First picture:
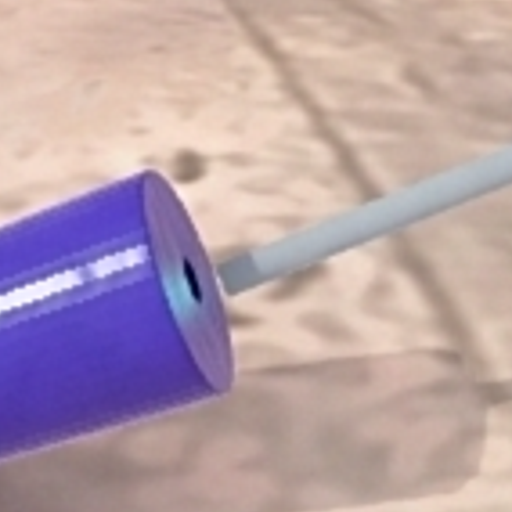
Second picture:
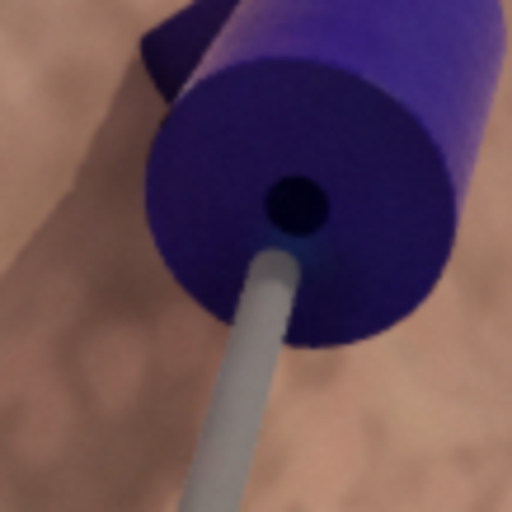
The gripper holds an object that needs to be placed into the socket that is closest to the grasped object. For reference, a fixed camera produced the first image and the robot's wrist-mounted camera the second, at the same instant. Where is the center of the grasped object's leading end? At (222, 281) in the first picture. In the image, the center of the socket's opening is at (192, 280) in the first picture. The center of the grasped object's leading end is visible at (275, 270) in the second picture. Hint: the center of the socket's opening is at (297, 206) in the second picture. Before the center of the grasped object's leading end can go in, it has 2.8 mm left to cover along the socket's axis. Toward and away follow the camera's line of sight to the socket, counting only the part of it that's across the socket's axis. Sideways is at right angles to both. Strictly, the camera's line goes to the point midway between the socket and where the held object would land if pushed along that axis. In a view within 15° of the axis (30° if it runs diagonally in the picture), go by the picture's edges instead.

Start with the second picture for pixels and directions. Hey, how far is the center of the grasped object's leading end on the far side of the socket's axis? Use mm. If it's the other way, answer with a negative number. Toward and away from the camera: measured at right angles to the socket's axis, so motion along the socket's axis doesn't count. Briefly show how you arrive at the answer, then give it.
The second picture: leading end at (275, 270), socket at (297, 206)
The first picture: leading end at (222, 281), socket at (192, 280)
Let g be the gap along the axis, d the offset away from the second picture's camera, and s the offset to the right in the second picture
s ≈ 0.7 mm
In the second picture it looks 6.9 mm out along the axis: 0.46 g + 0.89 d = 6.9
In the first picture it looks 4.1 mm out along the axis: 0.98 g + 0.21 d + 0.08 s = 4.1
Solving: g = 2.8 mm, d = 6.3 mm
Final answer: 6.3

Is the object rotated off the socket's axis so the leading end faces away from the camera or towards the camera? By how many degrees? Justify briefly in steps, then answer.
Leading end at (275, 270)
30 mm back along its center line: (225, 450)
If it were straight, that would be at (207, 421)
The difference has a component of 19.0 px away from the camera
At about 9.6 px/mm, that's 19.0 / 9.6 = 2.0 mm
Its rear end leans asin(2.0 / 30) = 4° that way, so its leading end points towards the camera
Final answer: 4° towards

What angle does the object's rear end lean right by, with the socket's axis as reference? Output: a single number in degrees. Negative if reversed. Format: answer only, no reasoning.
5
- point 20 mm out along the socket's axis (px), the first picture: (327, 234)
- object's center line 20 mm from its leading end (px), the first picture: (350, 230)
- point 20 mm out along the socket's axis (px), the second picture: (256, 295)
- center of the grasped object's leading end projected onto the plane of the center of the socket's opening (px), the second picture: (280, 258)
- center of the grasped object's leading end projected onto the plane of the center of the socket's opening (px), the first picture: (204, 287)
